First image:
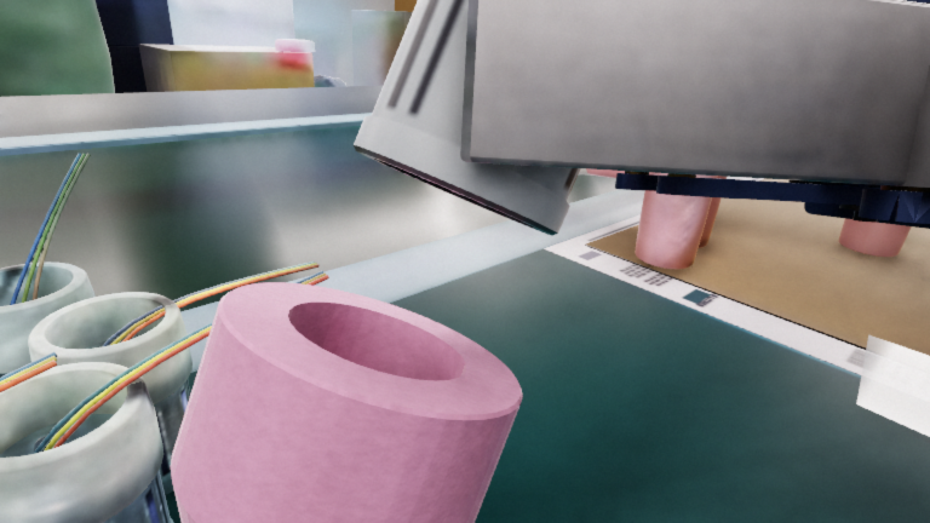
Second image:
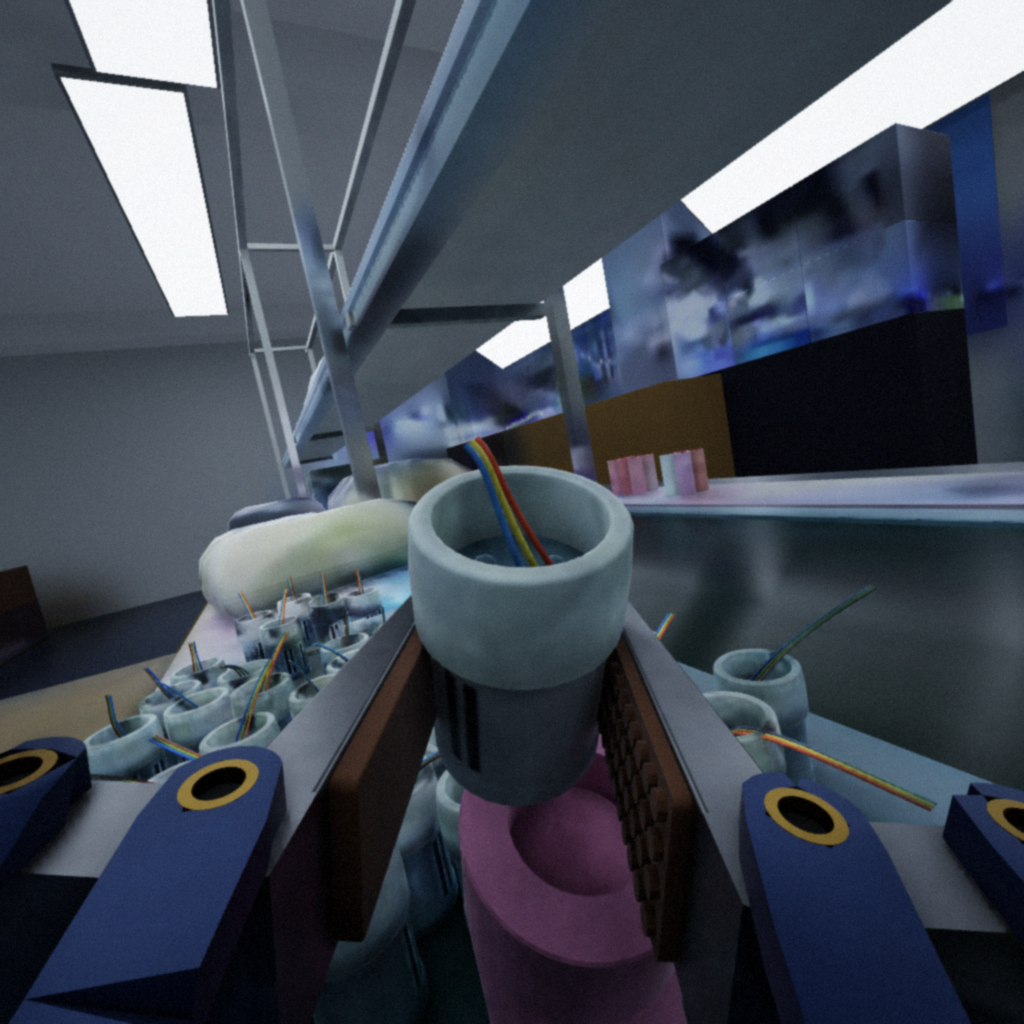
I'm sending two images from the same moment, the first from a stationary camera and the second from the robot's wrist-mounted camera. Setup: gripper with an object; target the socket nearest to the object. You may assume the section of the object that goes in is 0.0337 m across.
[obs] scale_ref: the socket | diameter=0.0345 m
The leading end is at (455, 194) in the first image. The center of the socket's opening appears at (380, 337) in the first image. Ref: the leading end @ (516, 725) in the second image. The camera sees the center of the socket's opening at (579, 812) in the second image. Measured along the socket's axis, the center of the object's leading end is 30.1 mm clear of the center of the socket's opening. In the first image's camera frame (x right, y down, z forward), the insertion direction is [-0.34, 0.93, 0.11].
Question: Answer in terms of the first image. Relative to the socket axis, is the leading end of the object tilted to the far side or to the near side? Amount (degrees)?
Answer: near side, 1 degree
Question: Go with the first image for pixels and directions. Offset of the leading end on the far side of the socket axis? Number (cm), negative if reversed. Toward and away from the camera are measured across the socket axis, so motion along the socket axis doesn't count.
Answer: -1.48
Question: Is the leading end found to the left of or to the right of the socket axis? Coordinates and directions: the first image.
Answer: right
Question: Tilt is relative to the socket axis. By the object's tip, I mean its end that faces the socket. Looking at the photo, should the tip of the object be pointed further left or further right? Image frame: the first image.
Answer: It should be pointed further right.
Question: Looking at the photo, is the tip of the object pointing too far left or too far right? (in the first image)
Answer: It's pointing too far left.
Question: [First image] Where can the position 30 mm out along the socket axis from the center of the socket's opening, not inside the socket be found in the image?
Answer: (433, 186)
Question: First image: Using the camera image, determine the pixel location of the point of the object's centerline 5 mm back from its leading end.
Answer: (467, 164)
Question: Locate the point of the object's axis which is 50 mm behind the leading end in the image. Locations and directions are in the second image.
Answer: (520, 524)
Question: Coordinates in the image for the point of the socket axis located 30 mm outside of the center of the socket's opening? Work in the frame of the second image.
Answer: (589, 725)
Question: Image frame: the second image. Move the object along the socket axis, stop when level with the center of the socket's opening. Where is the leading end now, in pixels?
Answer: (515, 812)
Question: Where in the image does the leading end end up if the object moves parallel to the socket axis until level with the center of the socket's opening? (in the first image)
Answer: (392, 370)
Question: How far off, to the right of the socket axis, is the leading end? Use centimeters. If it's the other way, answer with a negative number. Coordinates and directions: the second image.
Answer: -1.51
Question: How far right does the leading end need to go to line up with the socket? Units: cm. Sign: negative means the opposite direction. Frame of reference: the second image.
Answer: 1.51
